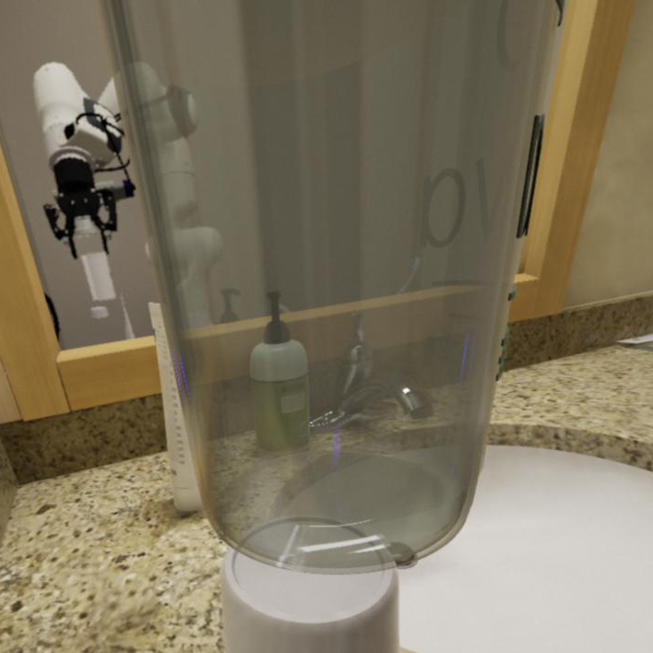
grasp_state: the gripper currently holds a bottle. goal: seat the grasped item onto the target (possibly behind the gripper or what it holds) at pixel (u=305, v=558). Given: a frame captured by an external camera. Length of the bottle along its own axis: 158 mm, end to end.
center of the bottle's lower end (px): (327, 497)
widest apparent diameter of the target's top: 175 px
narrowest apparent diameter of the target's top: 111 px
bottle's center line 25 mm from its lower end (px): (323, 388)
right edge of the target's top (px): (395, 561)
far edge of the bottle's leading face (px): (324, 447)
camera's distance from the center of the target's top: 8.3 cm
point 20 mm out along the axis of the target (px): (301, 468)
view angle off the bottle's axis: 59 deg
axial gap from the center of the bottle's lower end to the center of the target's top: 3.7 mm
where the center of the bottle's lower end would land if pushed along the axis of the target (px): (327, 511)

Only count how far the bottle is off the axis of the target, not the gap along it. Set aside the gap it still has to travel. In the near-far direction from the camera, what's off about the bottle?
It's too far from the camera.

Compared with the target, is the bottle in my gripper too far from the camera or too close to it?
It's too far from the camera.

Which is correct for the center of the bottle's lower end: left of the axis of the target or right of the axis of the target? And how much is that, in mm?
4.8 mm right

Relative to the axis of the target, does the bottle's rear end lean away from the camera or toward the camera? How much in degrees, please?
0 deg

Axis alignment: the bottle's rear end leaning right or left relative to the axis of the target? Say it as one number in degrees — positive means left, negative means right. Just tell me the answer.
+2

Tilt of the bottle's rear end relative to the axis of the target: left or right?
left
